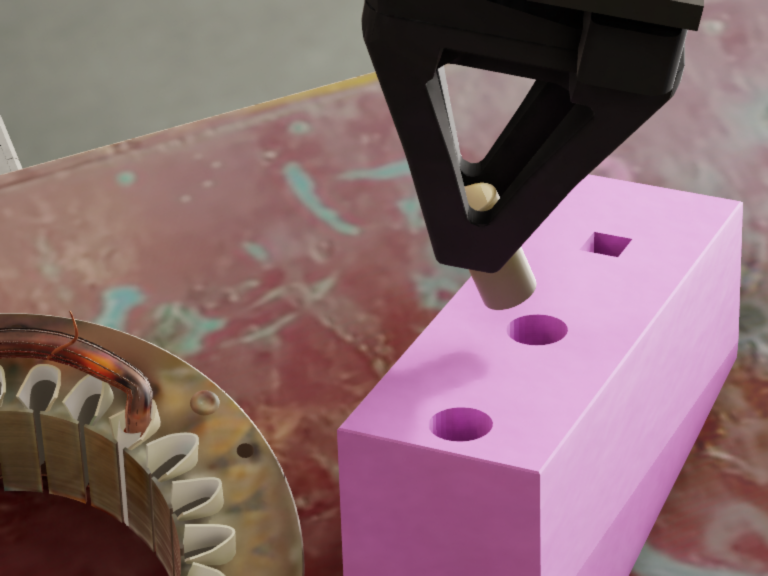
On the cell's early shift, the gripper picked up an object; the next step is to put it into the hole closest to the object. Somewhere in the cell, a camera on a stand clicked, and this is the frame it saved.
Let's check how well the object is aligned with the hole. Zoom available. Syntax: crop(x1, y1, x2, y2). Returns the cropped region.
crop(350, 170, 650, 470)
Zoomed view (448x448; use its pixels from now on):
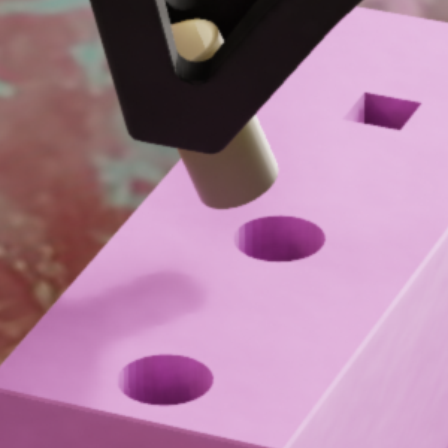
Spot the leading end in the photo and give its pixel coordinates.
[238, 182]
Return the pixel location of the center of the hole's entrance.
[279, 238]
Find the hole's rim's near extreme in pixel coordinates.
[279, 262]
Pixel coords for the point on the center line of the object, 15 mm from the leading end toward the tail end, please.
[205, 107]
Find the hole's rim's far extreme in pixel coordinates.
[278, 215]
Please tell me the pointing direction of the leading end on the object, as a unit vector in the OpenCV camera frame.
[0.36, 0.77, 0.52]
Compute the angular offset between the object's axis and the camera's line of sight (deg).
57
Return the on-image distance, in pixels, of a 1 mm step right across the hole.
6.4
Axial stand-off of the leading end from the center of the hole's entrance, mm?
13.4 mm
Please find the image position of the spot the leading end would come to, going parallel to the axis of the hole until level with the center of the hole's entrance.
[239, 257]
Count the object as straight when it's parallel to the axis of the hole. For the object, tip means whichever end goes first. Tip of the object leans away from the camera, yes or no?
Yes
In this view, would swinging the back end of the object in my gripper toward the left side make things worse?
Yes
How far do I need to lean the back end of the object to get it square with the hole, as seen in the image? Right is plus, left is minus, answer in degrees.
19°
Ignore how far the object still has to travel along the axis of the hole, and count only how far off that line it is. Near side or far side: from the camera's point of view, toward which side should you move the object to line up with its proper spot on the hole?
Far side
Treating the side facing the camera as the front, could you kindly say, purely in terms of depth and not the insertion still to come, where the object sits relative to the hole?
In front of it
